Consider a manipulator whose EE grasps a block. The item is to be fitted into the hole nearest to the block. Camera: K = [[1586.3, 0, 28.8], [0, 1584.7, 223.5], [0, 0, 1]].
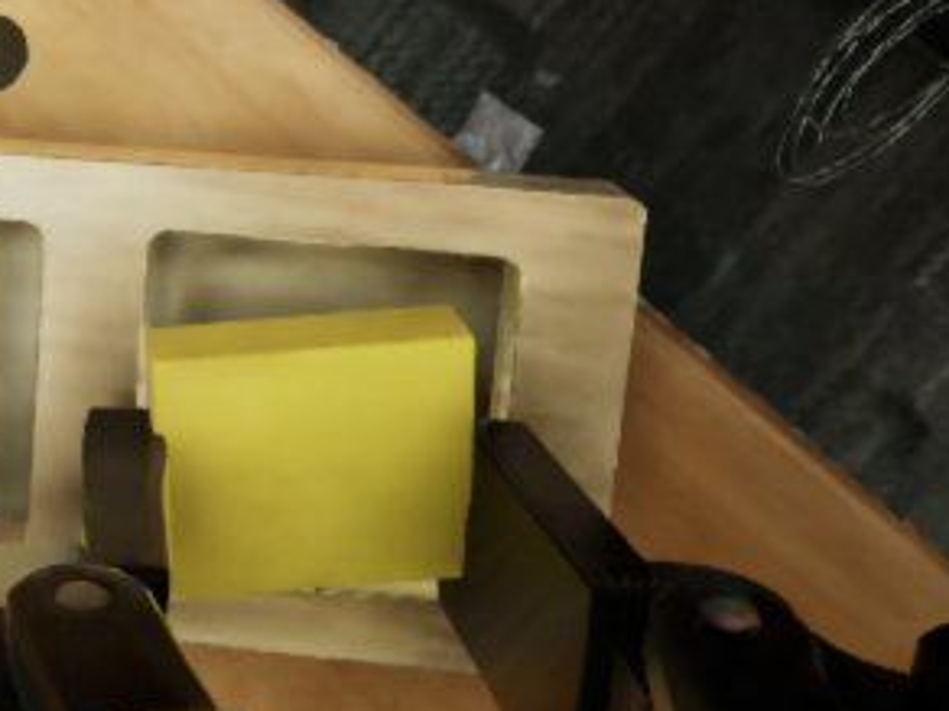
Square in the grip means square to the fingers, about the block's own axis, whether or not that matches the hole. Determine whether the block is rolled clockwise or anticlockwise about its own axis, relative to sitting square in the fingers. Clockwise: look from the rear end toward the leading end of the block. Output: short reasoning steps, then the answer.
Across its leading end, its midline runs from (146, 443) to (450, 419)
Square in the fingers, that would run from (146, 426) to (449, 436)
So it's rolled about 7° anticlockwise
Final answer: Anticlockwise

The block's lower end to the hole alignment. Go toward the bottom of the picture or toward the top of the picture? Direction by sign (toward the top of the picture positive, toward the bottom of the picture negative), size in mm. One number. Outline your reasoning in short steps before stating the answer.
Leading end at (298, 431), hole at (317, 418)
Gap along the axis ≈ 3.9 mm
Pushed straight in, it lands at (297, 422)
Its miss has a component of 4.5 px toward the bottom of the picture
Scale that way ≈ 9.02 px/mm
Offset = 4.5 / 9.02 = 0.5 mm
Final answer: 0.5

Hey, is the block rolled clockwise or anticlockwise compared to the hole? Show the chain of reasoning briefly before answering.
Across its leading end, its midline runs from (146, 443) to (450, 419)
Matched to the hole, that would run from (146, 424) to (449, 438)
So it's rolled about 8° anticlockwise
Final answer: Anticlockwise

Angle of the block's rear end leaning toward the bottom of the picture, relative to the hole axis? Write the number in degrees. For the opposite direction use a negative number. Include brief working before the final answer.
Leading end at (298, 431)
10 mm back along its center line: (314, 470)
If it were straight, that would be at (299, 457)
The difference has a component of 13.0 px toward the bottom of the picture
At about 9.74 px/mm, that's 13.0 / 9.74 = 1.3 mm
Its rear end leans asin(1.3 / 10) = 7° that way, so its leading end points toward the top of the picture
Final answer: 7

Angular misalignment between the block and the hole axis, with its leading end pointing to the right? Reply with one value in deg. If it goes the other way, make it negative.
-8
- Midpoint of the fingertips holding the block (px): (296, 484)
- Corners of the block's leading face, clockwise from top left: (137, 327), (448, 302), (452, 531), (154, 555)
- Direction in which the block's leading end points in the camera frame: [0.00, -0.27, 0.96]
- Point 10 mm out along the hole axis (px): (320, 443)
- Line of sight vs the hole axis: 15°
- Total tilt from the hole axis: 11°
